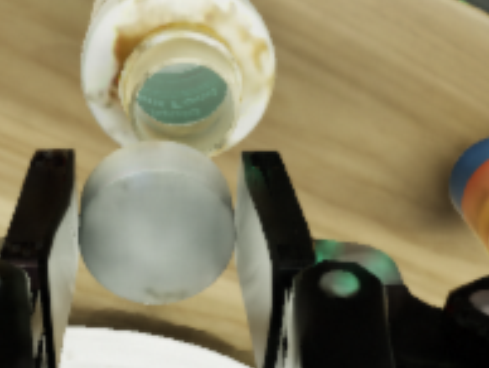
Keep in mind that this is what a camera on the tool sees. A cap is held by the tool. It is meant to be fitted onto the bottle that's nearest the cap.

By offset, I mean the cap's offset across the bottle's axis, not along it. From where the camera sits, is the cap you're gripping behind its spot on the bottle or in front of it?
Behind
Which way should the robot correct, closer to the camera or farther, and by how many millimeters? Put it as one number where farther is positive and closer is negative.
-11.8 mm
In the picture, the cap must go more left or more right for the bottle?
More right
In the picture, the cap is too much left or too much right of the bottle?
Too much left
